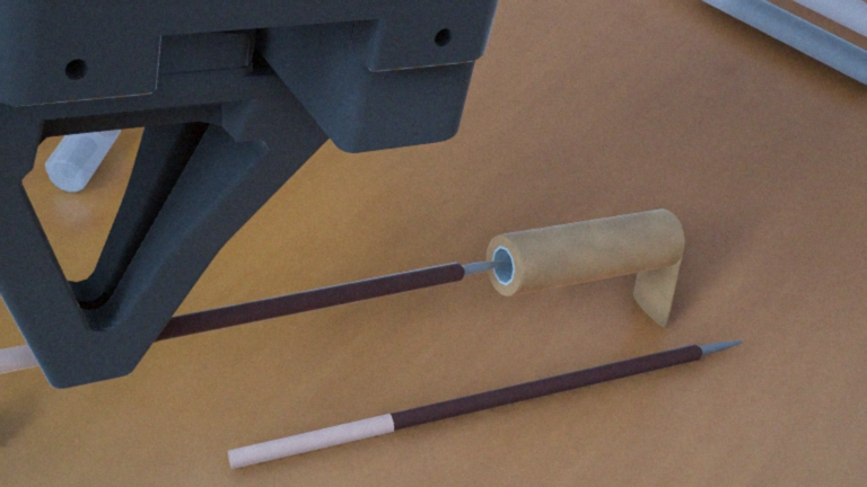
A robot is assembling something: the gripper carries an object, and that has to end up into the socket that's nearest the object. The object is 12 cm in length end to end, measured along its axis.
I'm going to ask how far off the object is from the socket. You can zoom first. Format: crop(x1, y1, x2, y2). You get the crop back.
crop(410, 200, 550, 340)
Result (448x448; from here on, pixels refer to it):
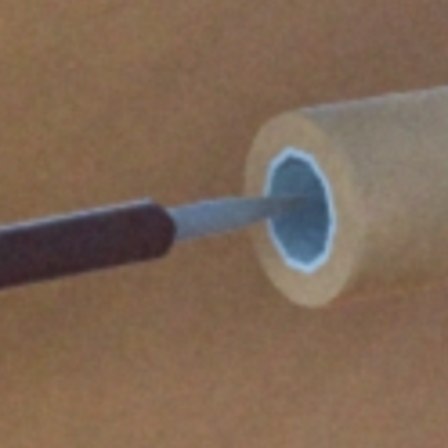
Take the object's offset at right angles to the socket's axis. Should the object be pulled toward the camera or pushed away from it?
pushed
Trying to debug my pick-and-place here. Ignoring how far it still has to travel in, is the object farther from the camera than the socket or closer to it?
Closer
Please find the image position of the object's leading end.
[307, 199]
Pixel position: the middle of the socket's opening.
[299, 210]
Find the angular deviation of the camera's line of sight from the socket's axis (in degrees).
56
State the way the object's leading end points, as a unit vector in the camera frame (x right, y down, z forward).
[0.84, -0.15, 0.52]
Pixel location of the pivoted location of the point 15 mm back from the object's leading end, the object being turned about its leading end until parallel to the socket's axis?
[112, 233]
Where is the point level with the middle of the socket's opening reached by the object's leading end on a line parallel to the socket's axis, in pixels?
[315, 198]
